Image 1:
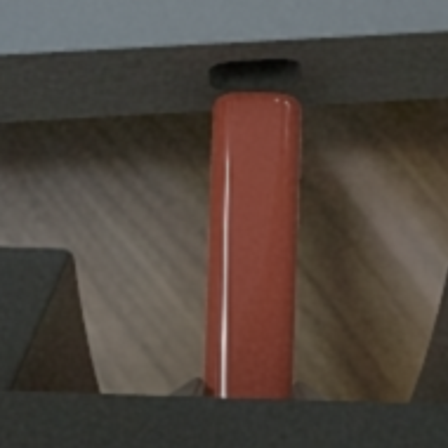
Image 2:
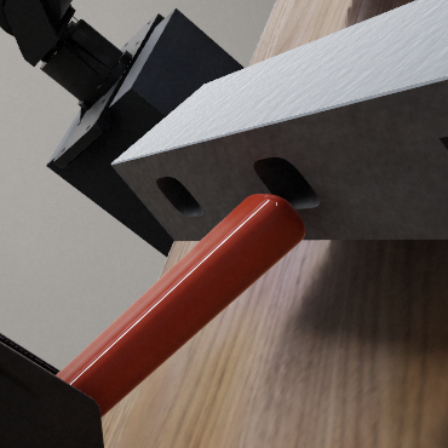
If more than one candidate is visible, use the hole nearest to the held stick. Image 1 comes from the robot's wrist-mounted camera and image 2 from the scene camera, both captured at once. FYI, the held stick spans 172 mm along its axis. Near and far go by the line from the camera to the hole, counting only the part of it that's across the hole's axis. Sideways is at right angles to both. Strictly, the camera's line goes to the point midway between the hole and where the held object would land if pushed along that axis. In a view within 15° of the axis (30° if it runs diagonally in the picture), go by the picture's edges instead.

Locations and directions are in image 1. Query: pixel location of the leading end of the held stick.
[257, 98]
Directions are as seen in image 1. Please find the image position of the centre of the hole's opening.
[255, 75]
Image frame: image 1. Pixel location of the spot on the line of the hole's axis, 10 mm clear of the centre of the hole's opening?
[258, 115]
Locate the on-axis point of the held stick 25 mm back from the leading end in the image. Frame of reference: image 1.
[254, 205]
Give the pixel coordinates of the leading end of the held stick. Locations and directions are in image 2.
[285, 208]
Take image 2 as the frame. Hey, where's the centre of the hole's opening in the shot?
[285, 183]
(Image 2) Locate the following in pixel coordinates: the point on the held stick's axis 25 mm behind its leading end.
[204, 283]
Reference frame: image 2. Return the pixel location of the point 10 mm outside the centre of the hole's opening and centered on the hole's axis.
[255, 212]
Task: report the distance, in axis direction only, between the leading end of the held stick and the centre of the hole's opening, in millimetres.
3.8
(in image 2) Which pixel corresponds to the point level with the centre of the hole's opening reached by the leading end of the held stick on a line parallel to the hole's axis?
[296, 197]
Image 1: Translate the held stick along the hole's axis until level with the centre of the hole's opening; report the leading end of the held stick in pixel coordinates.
[256, 83]
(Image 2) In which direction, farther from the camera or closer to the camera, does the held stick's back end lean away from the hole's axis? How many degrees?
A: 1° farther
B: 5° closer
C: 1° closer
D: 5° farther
D
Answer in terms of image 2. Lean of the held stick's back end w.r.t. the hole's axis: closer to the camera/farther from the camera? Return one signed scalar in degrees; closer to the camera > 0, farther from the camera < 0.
-5
